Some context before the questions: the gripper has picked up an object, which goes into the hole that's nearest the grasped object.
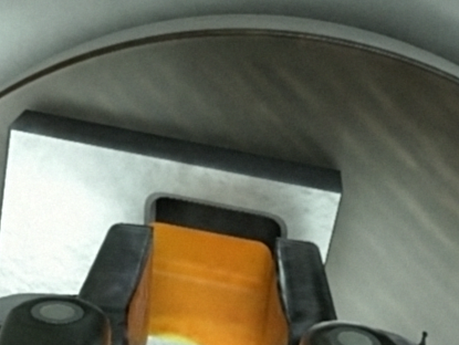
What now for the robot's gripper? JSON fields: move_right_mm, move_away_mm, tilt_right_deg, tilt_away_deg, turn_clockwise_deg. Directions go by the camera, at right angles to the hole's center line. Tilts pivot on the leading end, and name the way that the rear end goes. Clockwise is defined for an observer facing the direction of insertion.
{"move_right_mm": 0.5, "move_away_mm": -0.5, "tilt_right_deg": 1, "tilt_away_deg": -9, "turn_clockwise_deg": 0}
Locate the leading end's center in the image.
[207, 268]
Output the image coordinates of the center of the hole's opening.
[213, 254]
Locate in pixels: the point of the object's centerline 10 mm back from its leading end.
[199, 304]
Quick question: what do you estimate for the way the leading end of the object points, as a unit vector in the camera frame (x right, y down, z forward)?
[0.12, -0.45, 0.89]
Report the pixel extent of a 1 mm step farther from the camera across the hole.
5.4
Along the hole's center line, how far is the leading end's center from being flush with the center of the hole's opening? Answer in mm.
4.7 mm
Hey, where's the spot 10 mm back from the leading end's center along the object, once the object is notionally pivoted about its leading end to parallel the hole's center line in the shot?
[201, 297]
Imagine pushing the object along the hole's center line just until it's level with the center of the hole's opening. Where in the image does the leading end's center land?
[210, 256]
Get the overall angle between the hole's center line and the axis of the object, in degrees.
9
